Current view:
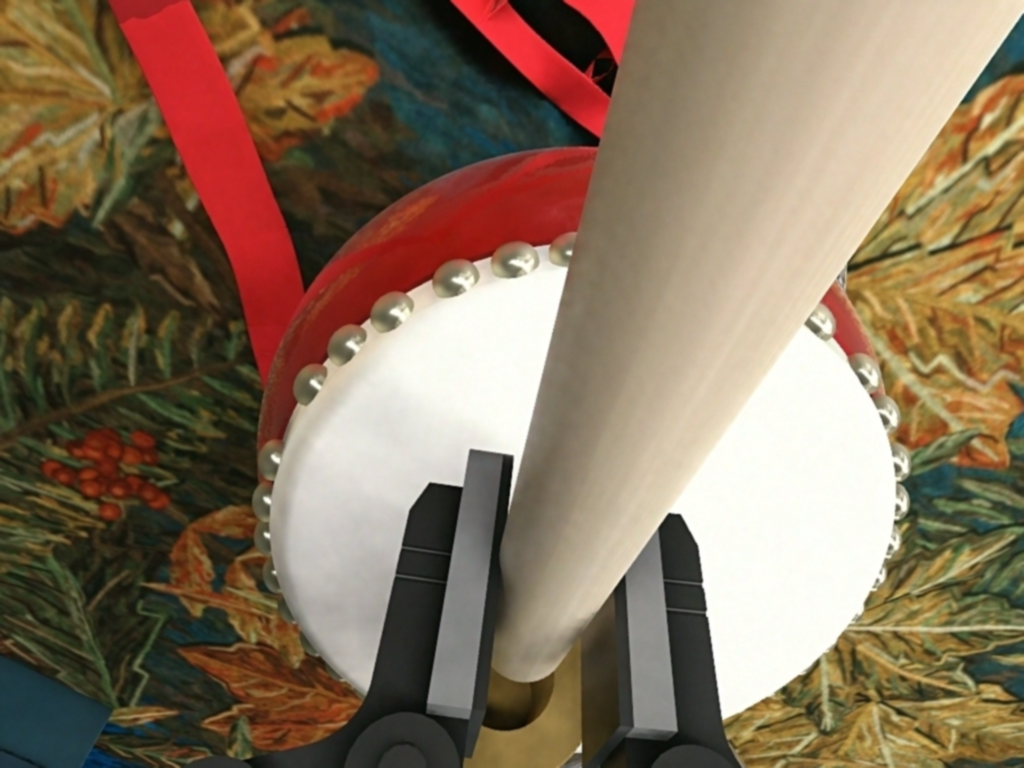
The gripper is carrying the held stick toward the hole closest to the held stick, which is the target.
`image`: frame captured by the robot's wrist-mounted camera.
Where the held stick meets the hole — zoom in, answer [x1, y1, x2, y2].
[340, 418, 690, 768]
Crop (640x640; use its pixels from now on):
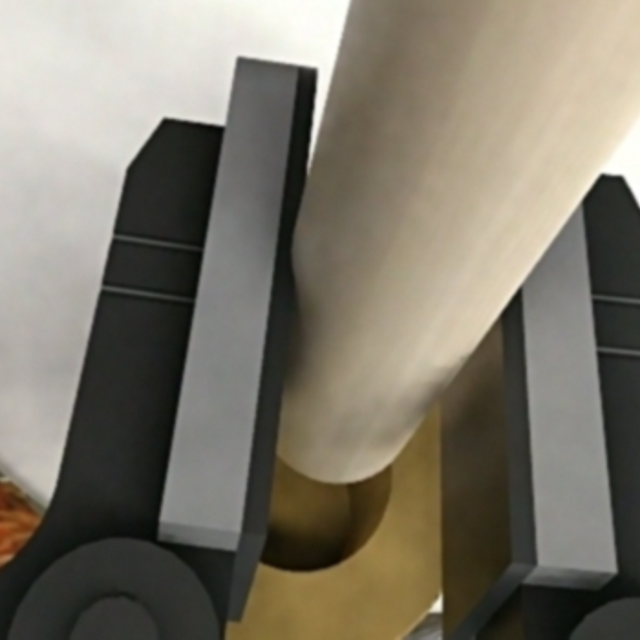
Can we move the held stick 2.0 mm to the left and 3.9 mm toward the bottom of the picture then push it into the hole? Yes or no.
No. Swing the held stick's back end 6 deg to the right and 2 deg toward the top of the picture, pivoting on its leading end. Then make that move, and guide it straight in.
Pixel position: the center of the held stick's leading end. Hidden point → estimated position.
(333, 403)
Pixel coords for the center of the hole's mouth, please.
(297, 464)
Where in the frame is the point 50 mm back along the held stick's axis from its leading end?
(436, 178)
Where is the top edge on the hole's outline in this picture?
(298, 366)
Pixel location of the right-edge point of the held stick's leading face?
(411, 406)
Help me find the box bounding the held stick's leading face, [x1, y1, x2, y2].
[255, 325, 411, 487]
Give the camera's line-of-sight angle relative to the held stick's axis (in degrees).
17 deg
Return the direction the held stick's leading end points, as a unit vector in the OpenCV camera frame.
[-0.12, 0.58, 0.80]
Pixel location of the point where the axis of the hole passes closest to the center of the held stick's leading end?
(313, 443)
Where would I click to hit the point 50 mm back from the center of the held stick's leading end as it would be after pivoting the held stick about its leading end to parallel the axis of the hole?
(513, 157)
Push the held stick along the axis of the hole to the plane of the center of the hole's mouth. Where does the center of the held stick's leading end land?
(317, 425)
